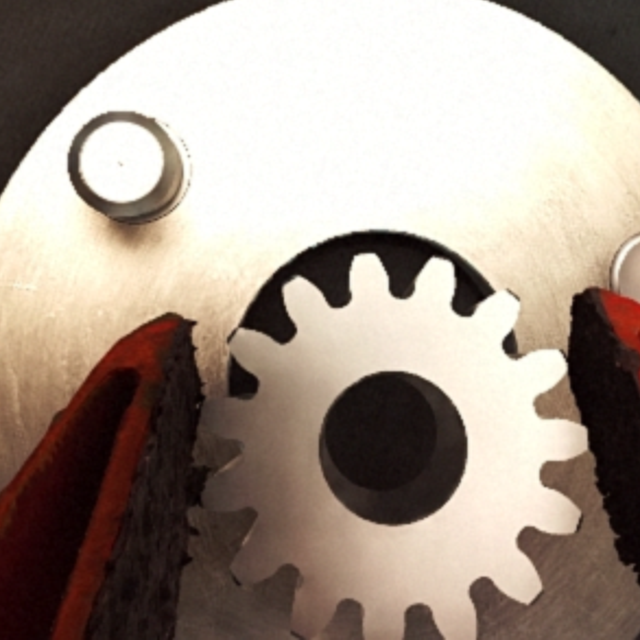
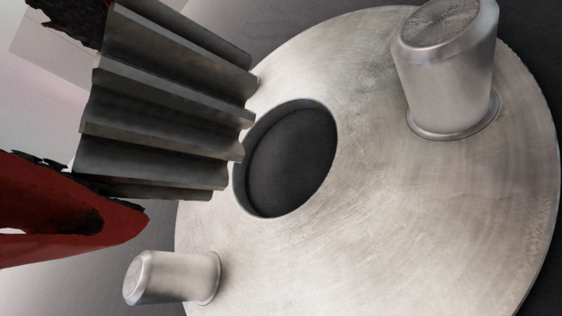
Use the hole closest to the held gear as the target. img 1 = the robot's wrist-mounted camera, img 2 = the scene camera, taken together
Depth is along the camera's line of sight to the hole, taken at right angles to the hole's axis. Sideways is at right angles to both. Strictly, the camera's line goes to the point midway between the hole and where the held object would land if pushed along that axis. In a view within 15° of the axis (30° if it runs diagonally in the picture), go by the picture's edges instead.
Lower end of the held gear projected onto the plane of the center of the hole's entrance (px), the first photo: (344, 384)
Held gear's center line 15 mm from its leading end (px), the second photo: (154, 107)
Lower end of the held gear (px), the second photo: (214, 125)
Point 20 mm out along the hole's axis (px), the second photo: (238, 127)
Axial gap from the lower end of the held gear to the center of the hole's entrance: 29.3 mm
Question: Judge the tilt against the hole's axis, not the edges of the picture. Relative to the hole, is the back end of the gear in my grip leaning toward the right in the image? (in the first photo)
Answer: No
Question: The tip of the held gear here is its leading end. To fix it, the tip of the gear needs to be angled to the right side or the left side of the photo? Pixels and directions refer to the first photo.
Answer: It needs to be angled to the left side.
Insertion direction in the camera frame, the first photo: [-0.18, 0.00, 0.98]
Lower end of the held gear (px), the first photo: (380, 431)
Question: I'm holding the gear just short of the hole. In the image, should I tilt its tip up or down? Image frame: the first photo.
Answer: Up
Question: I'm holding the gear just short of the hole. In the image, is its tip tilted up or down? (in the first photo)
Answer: Down
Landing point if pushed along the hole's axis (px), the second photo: (278, 164)
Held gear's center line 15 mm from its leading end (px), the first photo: (387, 439)
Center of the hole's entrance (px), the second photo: (276, 152)
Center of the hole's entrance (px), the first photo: (378, 379)
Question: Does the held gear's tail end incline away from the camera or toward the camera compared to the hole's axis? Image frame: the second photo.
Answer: Away
